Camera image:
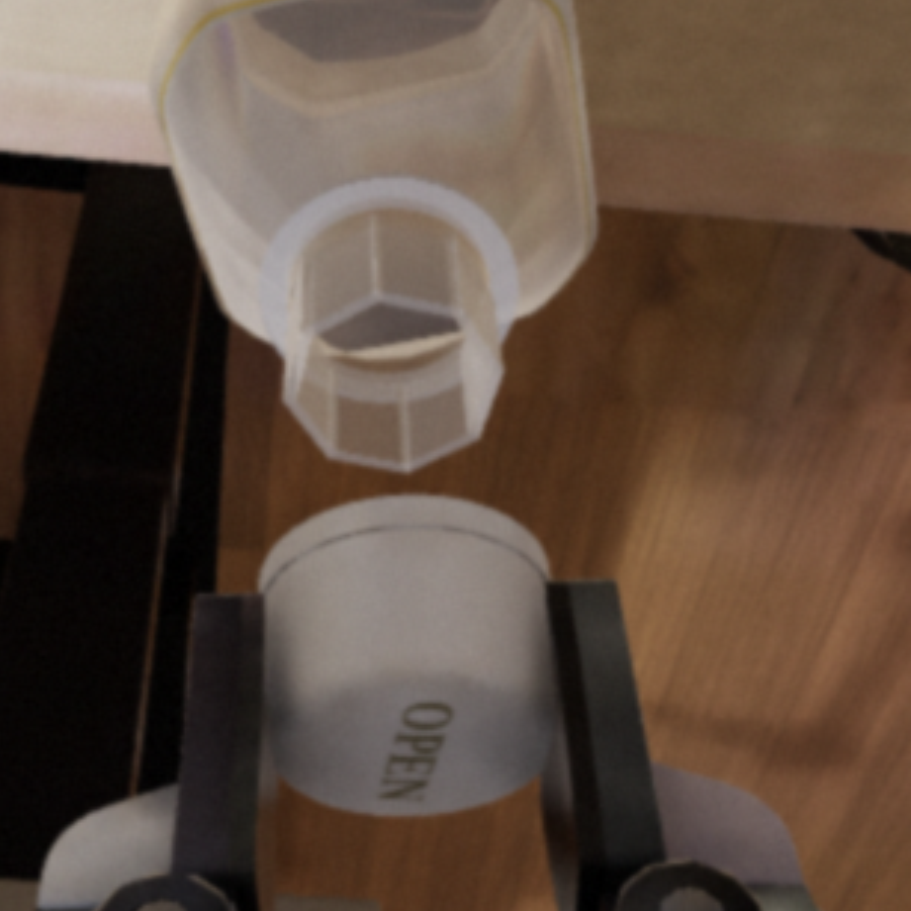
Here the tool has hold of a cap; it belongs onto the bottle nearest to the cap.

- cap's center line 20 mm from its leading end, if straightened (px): [410, 722]

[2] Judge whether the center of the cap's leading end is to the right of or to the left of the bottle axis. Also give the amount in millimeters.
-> right, 0.3 mm

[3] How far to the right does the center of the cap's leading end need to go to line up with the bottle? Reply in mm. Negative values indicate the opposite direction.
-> -0.3

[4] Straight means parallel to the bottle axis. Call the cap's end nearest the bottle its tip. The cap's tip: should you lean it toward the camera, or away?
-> away

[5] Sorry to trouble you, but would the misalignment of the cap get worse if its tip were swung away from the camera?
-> No
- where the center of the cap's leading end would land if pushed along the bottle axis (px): [397, 435]
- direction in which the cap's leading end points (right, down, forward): [-0.03, -0.83, 0.56]
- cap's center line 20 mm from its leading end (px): [412, 745]
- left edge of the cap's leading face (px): [258, 591]
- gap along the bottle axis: 26.4 mm

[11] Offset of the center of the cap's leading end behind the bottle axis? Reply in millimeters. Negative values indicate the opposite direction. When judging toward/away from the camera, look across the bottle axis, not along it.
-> 7.0

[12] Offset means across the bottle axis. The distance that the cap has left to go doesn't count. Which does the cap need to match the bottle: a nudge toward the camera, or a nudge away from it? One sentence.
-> It needs a nudge toward the camera.
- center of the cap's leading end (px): [403, 584]
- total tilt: 11.2 degrees
